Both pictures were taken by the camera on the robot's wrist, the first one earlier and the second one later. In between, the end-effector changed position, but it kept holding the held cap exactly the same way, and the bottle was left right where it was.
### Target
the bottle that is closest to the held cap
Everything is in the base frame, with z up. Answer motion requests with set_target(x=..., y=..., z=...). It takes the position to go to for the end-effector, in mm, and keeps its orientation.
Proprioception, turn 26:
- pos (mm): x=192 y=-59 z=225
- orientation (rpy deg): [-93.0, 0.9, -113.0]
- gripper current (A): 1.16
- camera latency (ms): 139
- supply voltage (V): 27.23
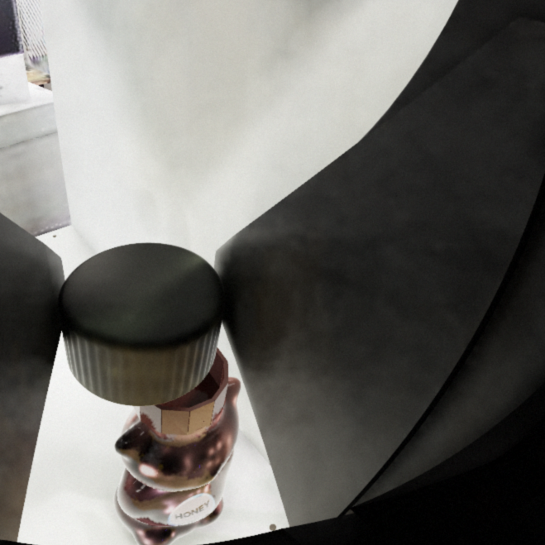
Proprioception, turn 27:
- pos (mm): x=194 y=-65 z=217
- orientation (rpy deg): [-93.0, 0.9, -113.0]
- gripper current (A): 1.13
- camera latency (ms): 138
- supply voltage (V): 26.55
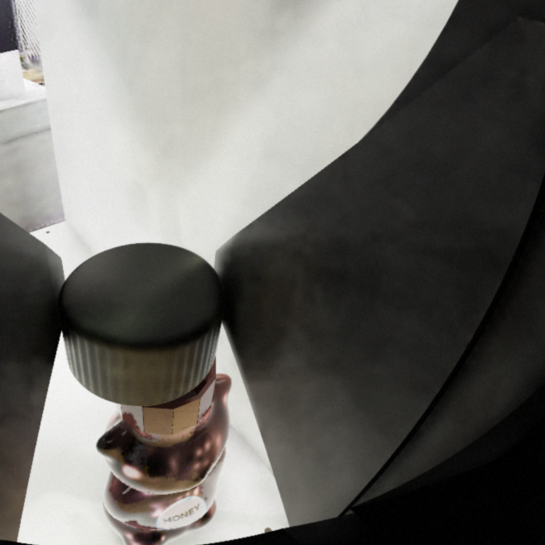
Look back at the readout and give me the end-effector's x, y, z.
x=194 y=-65 z=217
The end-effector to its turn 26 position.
set_target(x=192, y=-59, z=225)
